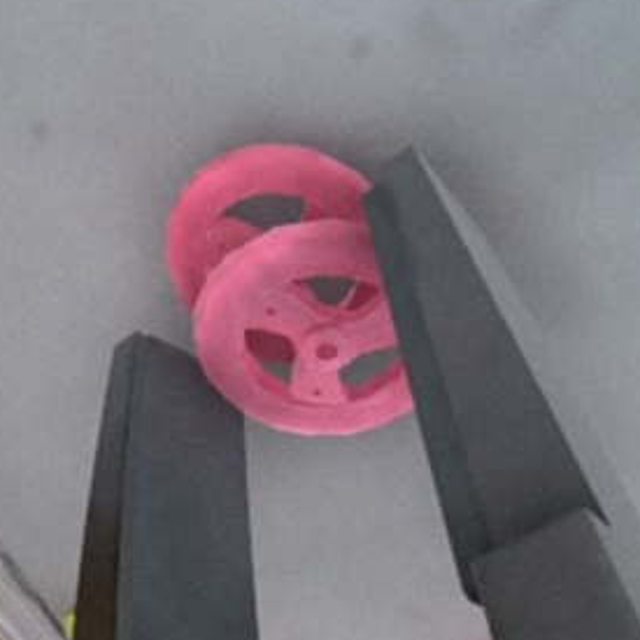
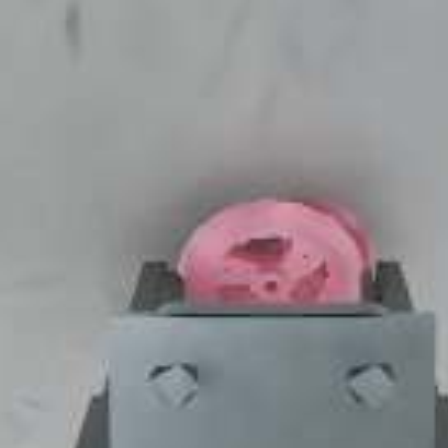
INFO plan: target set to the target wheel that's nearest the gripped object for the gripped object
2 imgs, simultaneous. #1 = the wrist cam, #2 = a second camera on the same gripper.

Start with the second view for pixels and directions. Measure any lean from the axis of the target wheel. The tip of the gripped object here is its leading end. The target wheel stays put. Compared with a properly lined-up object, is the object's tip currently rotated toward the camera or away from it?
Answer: The tip is rotated 11° away from the camera.
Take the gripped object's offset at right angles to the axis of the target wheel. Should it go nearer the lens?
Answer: No
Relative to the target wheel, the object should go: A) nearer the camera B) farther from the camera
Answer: B
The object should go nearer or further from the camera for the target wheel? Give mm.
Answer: Further, 7.4 mm.
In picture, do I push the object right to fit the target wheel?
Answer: Yes
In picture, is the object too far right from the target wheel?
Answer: No
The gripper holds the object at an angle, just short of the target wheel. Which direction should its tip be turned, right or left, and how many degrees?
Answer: Left, 3 degrees
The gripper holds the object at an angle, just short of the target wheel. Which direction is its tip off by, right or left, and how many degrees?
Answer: Right, 3 degrees
